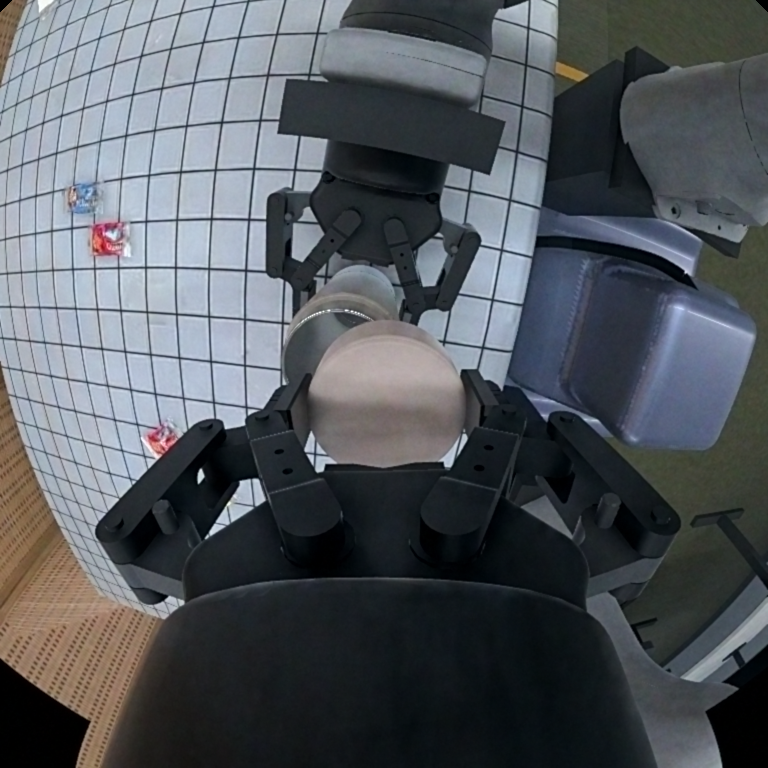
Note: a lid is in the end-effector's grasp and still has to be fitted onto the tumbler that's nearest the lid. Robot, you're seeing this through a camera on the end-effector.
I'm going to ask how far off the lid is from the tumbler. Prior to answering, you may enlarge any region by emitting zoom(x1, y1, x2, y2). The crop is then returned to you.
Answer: zoom(260, 190, 570, 500)
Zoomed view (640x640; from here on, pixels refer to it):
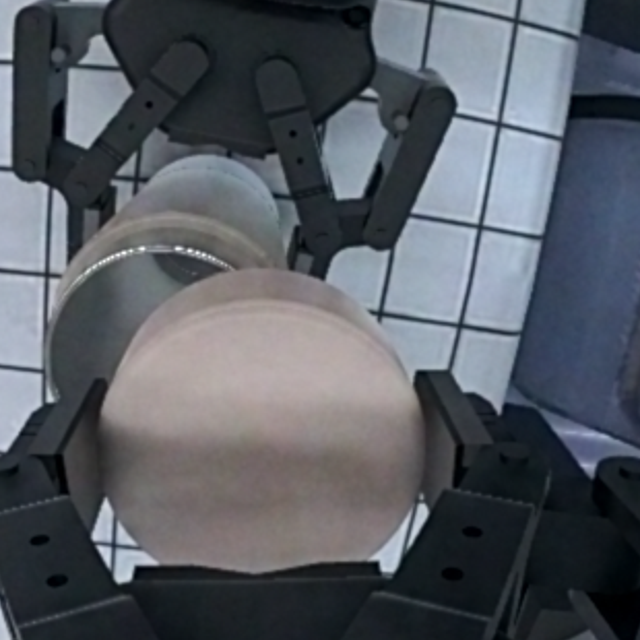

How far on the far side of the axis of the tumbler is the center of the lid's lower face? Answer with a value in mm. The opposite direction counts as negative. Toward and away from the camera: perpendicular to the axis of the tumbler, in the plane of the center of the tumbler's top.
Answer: 3.5

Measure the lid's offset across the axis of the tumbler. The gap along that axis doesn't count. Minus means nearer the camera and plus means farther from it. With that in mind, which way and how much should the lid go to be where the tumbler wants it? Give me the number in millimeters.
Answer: -3.5 mm

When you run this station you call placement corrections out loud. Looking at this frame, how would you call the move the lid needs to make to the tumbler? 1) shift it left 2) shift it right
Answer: 1

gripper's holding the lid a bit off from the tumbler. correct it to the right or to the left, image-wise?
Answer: to the left

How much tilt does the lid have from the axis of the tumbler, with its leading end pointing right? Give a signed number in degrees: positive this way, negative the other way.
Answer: 0

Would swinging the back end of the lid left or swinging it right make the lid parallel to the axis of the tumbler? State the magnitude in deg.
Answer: 0 degrees

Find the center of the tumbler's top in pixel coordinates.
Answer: (163, 366)

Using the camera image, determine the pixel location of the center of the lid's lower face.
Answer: (261, 410)

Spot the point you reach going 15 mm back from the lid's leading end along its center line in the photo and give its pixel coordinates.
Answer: (261, 441)

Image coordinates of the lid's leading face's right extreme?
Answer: (402, 429)

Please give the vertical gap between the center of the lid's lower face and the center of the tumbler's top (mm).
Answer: 9.5

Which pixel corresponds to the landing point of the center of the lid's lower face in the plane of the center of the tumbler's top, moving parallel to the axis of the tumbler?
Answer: (260, 393)

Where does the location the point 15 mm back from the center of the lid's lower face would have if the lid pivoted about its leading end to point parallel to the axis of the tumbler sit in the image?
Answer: (261, 441)
